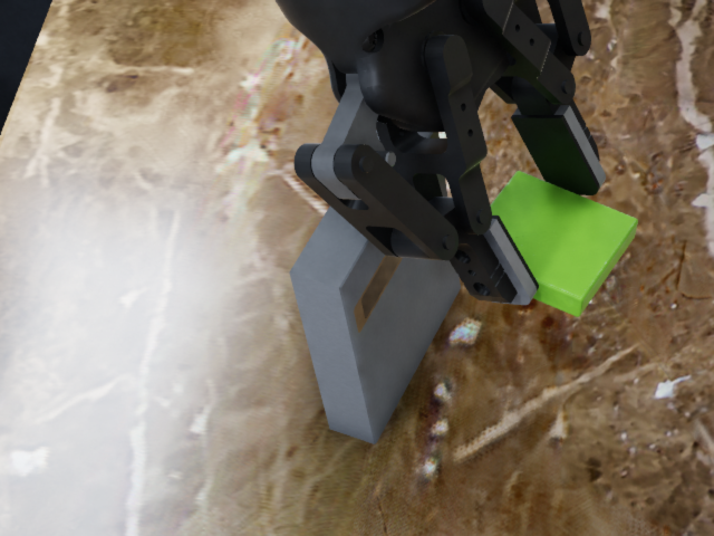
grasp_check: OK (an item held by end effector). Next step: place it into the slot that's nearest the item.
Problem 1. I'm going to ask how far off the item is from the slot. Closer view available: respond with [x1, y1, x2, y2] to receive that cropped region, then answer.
[320, 0, 710, 390]
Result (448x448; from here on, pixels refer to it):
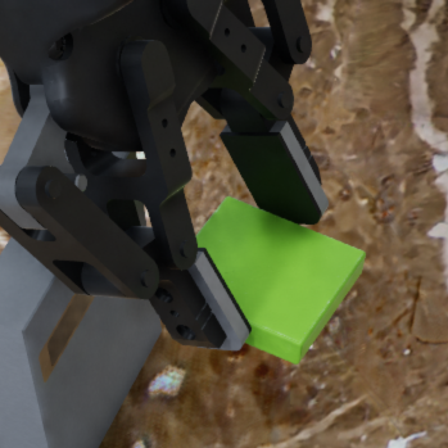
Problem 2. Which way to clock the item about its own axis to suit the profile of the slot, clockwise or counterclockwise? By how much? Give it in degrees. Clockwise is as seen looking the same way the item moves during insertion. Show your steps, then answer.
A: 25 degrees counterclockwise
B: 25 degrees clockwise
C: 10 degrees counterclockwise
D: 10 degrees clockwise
Across its leading end, its midline runs from [155, 294] to [225, 204]
Matched to the slot, that would run from [154, 304] to [226, 195]
So it's rolled about 10° clockwise
=> C
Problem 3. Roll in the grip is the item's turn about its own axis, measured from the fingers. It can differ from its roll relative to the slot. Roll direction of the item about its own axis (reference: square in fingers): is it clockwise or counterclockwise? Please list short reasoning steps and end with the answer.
Across its leading end, its midline runs from [155, 294] to [225, 204]
Square in the fingers, that would run from [154, 304] to [226, 195]
So it's rolled about 11° clockwise
=> Clockwise
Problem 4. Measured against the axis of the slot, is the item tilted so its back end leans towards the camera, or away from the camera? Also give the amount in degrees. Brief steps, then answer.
Leading end at [191, 248]
30 mm back along its center line: [278, 285]
If it were straight, that would be at [280, 274]
The difference has a component of 1.2 px away from the camera
At about 0.87 px/mm, that's 1.2 / 0.87 = 1.4 mm
Its back end leans asin(1.4 / 30) = 3° that way, so its leading end points towards the camera
=> Away, 3 degrees
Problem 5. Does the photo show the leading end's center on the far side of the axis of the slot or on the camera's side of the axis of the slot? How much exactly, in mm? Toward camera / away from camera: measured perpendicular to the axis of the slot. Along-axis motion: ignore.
Far side, 12.7 mm
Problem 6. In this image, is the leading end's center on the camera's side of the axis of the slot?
No
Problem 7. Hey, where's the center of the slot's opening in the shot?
[84, 295]
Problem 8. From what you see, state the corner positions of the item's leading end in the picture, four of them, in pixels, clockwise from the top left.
[227, 193], [223, 216], [153, 306], [156, 283]
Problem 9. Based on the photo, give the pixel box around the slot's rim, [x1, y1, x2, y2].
[46, 224, 120, 368]
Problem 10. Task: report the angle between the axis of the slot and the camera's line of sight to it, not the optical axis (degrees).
70 degrees
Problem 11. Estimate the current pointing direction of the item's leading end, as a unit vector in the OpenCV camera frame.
[-0.87, -0.39, 0.32]
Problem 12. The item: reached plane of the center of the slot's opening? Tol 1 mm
No
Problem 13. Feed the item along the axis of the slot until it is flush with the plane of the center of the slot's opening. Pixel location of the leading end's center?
[118, 228]
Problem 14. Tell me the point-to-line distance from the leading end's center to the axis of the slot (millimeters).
26.4 mm
